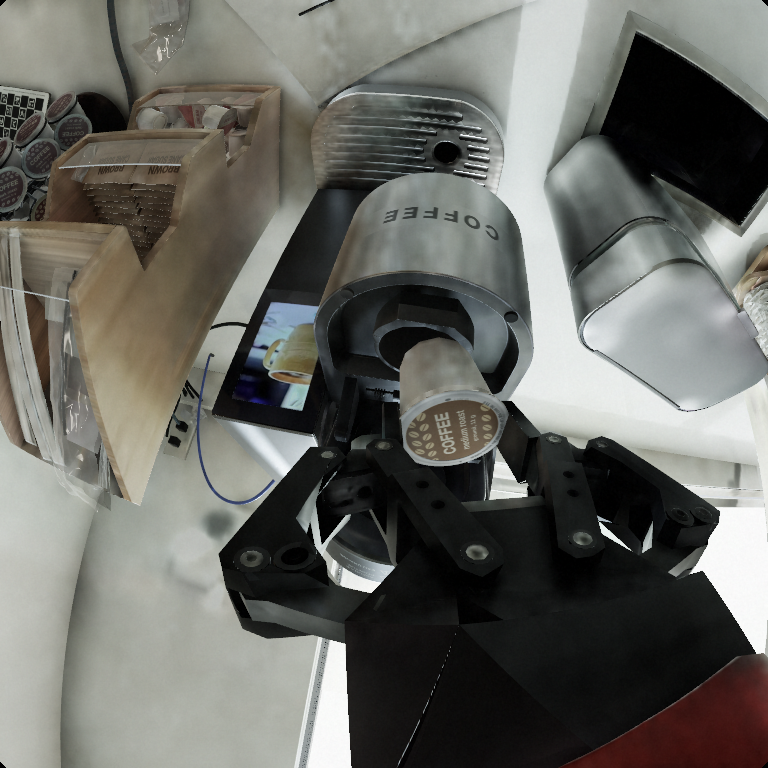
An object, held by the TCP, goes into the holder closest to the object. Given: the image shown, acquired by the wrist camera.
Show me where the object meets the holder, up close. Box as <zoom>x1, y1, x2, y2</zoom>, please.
<zoom>340, 280, 530, 470</zoom>
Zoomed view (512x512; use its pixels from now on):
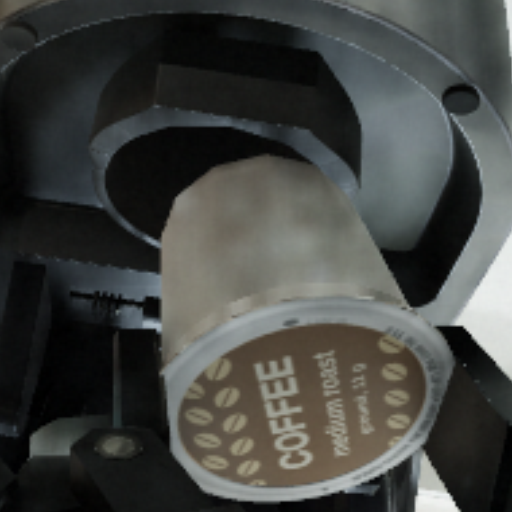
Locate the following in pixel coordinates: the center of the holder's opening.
(219, 196)
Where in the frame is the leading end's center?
(257, 230)
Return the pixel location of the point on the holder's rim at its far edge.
(213, 256)
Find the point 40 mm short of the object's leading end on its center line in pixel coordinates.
(299, 392)
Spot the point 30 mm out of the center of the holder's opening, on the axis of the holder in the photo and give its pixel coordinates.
(201, 330)
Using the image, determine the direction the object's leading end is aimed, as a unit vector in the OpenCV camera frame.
[-0.07, -0.69, 0.72]
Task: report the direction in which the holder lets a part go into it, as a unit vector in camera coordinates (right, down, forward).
[0.16, -0.86, 0.49]
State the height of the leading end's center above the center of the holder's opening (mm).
9 mm
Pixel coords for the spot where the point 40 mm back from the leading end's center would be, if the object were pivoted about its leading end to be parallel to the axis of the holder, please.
(235, 425)
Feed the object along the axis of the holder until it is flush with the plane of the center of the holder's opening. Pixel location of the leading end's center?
(261, 191)
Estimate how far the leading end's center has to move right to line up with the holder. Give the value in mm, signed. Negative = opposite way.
-8
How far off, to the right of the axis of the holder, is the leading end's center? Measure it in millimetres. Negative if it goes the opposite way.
+8
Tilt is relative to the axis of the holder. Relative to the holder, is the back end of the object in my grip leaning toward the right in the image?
Yes
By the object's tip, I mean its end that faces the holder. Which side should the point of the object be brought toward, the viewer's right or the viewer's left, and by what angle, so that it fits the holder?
The viewer's right, 14°
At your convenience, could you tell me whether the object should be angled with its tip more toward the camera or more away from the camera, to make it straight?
Toward
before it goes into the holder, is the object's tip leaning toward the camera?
no
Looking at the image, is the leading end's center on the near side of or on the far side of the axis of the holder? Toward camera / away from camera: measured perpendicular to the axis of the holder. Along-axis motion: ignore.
Near side
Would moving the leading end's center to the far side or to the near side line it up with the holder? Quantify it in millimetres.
Far side, 3 mm
